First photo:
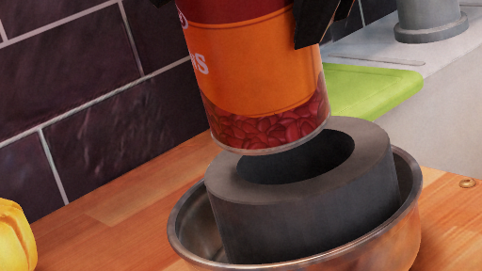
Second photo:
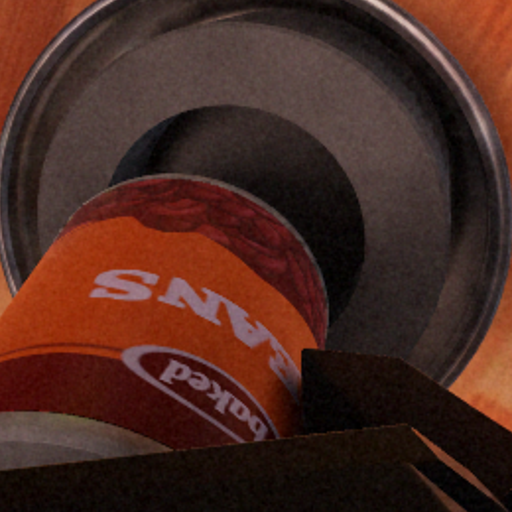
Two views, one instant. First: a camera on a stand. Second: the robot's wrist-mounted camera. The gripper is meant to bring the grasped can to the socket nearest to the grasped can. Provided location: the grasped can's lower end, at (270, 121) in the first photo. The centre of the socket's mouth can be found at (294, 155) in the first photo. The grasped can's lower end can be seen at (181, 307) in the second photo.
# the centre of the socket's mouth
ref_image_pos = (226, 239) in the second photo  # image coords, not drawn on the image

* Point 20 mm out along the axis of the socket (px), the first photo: (283, 106)
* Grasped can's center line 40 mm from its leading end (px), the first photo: (247, 21)
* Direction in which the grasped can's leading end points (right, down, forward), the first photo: [0.21, 0.83, 0.52]
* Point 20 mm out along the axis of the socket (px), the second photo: (195, 277)
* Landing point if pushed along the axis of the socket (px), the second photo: (208, 272)
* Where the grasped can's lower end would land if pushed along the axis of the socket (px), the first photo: (281, 162)
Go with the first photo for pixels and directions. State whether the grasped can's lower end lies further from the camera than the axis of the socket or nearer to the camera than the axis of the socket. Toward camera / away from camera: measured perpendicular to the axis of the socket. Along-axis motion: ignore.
Nearer
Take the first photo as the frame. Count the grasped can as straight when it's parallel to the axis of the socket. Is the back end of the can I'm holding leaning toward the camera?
Yes.
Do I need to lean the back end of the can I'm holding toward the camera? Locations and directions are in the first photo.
No.
